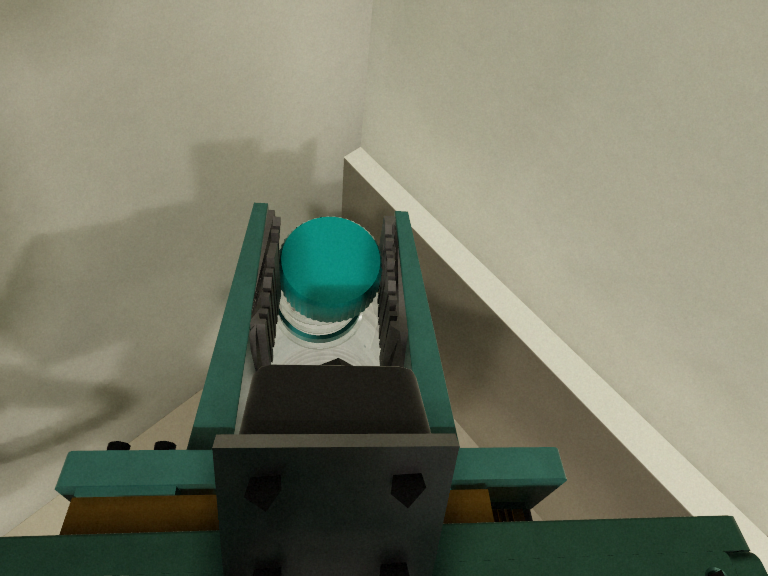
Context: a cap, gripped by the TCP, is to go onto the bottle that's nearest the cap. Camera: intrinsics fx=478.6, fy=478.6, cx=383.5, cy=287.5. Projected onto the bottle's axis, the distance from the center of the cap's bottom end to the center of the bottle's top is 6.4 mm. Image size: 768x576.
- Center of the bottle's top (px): (319, 284)
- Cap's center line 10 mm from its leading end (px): (331, 261)
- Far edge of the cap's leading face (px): (329, 232)
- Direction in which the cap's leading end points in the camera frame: [-0.13, 0.41, 0.90]
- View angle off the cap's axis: 26 degrees
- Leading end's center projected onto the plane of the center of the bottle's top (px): (330, 284)
